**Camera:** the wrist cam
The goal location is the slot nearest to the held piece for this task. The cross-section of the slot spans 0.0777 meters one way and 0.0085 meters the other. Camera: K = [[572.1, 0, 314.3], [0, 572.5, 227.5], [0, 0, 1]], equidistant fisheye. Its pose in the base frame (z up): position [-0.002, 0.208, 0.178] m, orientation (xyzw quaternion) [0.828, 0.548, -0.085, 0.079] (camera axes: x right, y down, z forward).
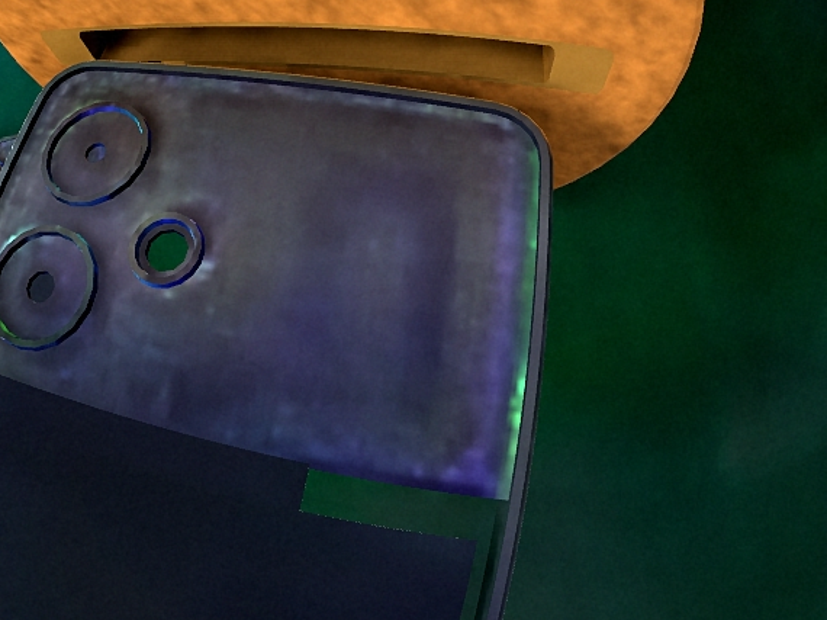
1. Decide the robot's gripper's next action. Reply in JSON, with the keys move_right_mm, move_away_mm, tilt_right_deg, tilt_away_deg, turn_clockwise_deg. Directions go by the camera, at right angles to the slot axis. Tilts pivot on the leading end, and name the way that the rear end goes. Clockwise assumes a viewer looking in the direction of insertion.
{"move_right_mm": 0.0, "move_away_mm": 0.4, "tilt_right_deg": 1, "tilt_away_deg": 0, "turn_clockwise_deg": -4}
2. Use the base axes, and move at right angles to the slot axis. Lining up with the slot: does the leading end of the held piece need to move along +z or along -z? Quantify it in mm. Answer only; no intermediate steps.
0 mm
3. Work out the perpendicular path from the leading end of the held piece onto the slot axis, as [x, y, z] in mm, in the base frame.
[0.1, -0.2, -0.3]
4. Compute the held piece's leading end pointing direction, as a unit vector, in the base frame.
[-0.77, 0.45, -0.45]
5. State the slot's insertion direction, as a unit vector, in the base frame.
[-0.78, 0.44, -0.45]
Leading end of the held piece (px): [283, 84]
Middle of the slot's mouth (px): [294, 45]
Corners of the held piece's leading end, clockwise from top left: [74, 55], [526, 101], [515, 131], [91, 82]
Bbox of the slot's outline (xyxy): [76, 31, 557, 84]
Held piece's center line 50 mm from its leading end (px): [186, 437]
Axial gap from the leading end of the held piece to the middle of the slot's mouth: 8 mm
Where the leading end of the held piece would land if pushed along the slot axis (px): [294, 44]
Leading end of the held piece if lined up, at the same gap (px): [282, 85]
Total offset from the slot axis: 0 mm
